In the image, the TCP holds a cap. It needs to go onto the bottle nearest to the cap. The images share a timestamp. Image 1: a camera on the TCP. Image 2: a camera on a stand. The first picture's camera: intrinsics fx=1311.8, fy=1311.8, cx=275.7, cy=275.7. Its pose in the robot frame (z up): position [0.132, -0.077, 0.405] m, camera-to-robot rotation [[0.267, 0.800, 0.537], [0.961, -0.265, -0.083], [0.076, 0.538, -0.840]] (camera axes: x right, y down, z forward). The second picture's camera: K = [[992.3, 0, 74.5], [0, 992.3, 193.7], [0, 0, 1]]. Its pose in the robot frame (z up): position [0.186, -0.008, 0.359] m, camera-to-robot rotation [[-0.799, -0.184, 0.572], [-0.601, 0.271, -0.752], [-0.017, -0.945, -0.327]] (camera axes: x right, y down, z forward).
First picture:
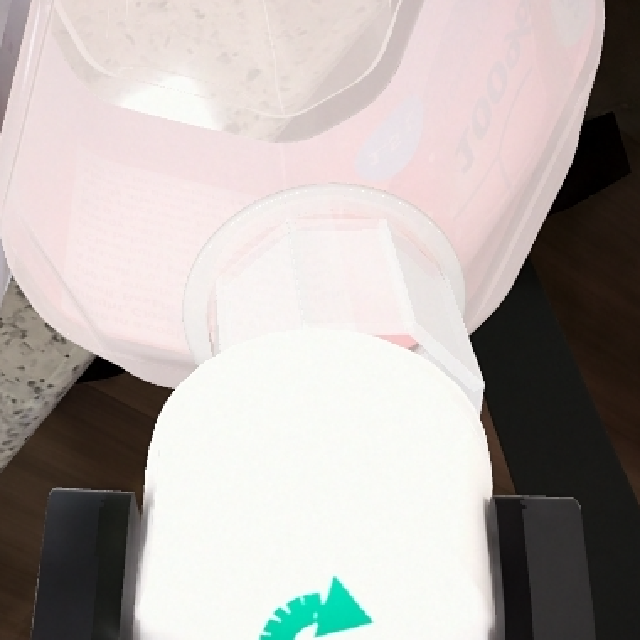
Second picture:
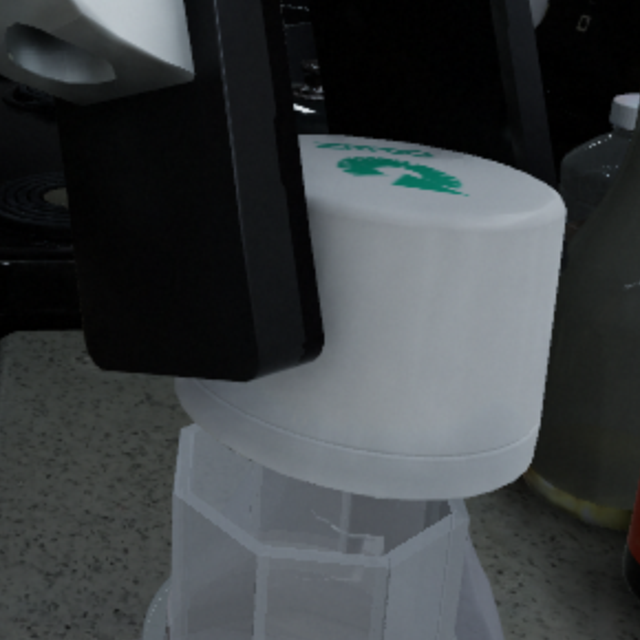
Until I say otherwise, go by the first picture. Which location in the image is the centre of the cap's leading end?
(318, 467)
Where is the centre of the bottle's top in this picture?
(351, 429)
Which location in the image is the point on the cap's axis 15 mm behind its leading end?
(318, 581)
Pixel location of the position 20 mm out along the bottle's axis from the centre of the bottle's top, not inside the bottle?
(379, 573)
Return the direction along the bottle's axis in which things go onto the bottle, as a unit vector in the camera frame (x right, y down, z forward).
[-0.08, -0.54, 0.84]
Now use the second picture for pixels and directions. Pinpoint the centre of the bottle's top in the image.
(314, 470)
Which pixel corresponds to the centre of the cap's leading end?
(345, 405)
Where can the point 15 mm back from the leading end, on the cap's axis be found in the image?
(368, 257)
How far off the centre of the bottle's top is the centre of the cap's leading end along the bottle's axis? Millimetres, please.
5.6 mm
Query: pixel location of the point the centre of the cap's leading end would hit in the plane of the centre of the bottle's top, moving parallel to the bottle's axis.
(341, 456)
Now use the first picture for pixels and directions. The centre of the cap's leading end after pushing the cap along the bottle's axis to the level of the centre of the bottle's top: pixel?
(312, 430)
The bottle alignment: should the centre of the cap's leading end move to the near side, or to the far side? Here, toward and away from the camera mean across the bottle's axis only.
Far side
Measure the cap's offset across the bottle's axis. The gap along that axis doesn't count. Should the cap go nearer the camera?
No
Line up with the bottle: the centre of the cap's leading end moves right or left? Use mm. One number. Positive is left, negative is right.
-3.9
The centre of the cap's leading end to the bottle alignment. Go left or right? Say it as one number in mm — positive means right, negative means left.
3.9
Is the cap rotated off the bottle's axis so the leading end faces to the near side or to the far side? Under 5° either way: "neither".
neither
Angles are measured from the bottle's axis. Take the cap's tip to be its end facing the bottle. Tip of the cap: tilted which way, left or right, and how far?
6° to the right
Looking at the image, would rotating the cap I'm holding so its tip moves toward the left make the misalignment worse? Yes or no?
No
